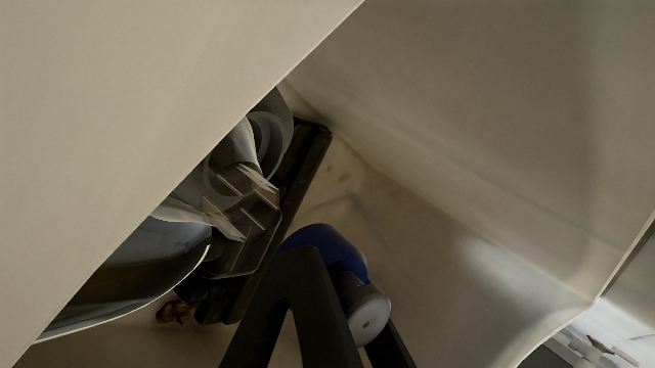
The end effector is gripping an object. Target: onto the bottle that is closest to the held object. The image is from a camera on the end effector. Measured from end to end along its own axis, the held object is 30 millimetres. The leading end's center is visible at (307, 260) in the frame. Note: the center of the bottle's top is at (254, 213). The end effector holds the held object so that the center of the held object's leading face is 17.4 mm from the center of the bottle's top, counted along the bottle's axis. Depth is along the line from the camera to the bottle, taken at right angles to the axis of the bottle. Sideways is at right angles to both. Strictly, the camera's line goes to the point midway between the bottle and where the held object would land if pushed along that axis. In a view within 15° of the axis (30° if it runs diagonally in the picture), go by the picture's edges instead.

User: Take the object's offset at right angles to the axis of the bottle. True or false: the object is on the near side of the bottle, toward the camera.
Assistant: False
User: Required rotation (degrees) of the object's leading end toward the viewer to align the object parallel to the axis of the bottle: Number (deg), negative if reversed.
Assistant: 14
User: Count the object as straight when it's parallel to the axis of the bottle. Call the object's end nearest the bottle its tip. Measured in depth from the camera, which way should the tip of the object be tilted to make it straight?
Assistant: Toward the camera
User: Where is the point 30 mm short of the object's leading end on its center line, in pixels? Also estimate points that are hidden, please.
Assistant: (365, 324)
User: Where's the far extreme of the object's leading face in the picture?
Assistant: (326, 278)
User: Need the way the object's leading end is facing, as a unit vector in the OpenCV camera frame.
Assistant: [-0.54, -0.44, 0.72]
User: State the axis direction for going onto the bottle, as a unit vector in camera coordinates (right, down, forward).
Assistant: [-0.69, -0.50, 0.52]
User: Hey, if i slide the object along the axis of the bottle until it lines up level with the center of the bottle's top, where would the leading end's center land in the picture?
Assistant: (271, 228)
